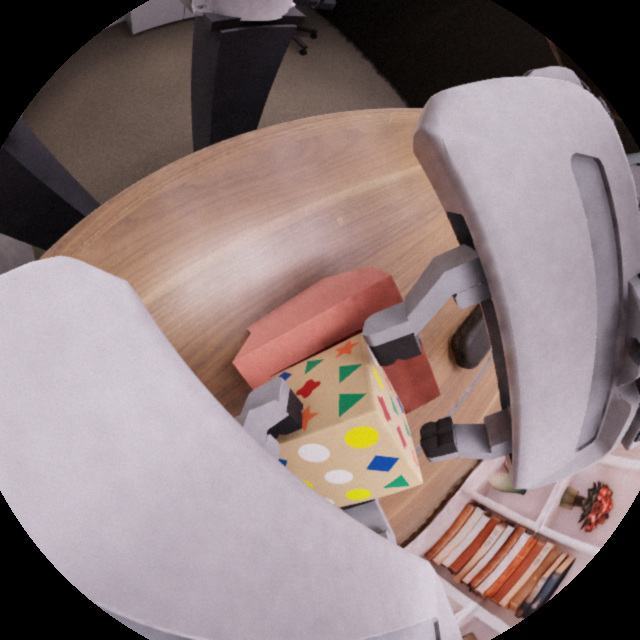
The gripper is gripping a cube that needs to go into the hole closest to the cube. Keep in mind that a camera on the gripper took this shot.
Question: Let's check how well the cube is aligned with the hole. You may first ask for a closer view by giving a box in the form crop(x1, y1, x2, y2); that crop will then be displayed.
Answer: crop(190, 250, 470, 530)
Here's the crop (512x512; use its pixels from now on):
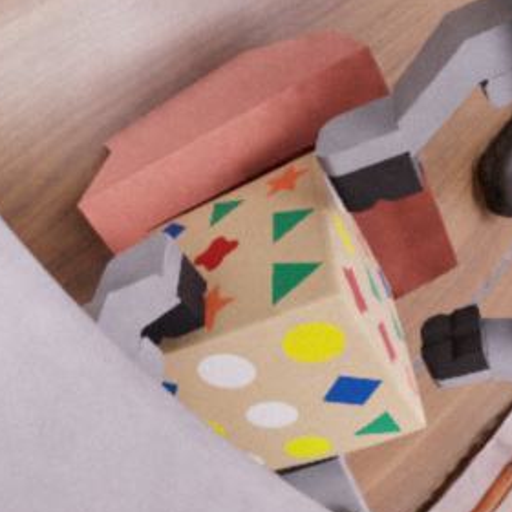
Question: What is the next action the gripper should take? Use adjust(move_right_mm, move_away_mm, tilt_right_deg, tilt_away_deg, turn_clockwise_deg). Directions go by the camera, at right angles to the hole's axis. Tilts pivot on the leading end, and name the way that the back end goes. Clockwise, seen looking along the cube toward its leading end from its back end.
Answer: adjust(-0.5, 2.5, 6, -4, 1)
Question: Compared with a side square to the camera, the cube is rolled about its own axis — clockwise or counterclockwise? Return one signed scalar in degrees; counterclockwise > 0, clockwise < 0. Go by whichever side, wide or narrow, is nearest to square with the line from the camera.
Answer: 29
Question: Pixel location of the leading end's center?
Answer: (273, 260)
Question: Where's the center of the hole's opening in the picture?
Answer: (272, 258)
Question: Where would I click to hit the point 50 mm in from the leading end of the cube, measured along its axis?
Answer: (272, 392)
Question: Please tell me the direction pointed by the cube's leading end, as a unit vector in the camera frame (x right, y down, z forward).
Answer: [0.07, -0.38, 0.92]
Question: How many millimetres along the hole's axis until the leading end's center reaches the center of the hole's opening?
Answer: 4 mm
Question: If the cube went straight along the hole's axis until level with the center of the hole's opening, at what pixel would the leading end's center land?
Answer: (272, 252)
